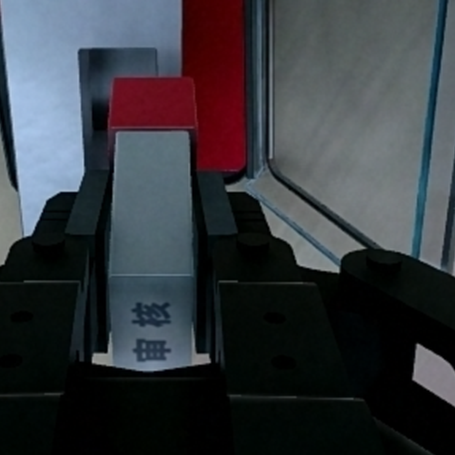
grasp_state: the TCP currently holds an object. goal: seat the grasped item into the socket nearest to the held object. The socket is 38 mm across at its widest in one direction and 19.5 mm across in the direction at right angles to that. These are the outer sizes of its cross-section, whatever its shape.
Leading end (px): (153, 145)
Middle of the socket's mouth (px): (119, 118)
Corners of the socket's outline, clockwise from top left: (77, 48), (157, 47), (158, 182), (85, 183)
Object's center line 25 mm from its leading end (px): (153, 209)
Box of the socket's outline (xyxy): [77, 47, 158, 183]
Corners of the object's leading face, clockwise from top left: (112, 76), (193, 76), (190, 206), (117, 206)
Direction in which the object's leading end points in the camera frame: [0.02, -0.55, 0.83]
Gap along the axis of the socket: 14.2 mm
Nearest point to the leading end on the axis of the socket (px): (117, 143)
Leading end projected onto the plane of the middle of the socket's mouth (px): (153, 119)

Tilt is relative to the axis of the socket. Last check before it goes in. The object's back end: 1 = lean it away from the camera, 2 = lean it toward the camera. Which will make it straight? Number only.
2
